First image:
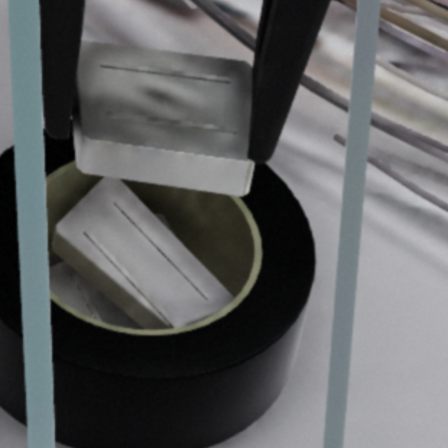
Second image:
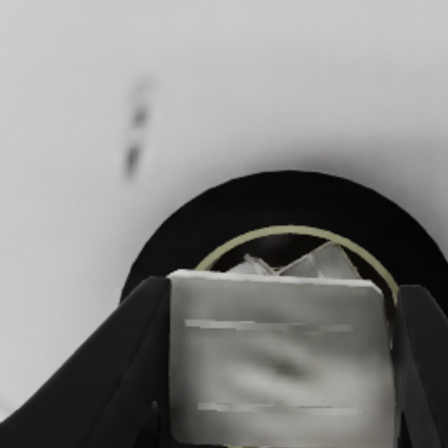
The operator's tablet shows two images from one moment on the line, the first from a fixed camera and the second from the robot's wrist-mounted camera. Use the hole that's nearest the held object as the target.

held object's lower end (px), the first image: (156, 136)
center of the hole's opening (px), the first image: (140, 240)
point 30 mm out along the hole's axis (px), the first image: (162, 111)
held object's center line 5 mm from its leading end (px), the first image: (160, 114)
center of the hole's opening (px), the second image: (290, 348)
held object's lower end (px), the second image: (285, 353)
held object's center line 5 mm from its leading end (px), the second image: (283, 360)
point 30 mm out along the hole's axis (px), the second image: (280, 393)
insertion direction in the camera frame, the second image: [0.03, 0.11, 0.99]
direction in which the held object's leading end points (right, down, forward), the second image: [0.02, 0.15, 0.99]
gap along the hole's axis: 30 mm
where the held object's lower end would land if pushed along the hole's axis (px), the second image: (294, 316)
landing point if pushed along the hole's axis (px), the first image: (135, 264)
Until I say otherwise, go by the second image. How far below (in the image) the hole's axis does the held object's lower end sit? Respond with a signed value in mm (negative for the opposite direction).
-5
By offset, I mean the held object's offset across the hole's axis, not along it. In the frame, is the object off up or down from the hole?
up
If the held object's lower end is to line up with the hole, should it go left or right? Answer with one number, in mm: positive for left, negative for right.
1
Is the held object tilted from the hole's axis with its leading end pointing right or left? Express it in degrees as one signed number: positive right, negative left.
0
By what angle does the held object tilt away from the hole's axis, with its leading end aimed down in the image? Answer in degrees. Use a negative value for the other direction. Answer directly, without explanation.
2
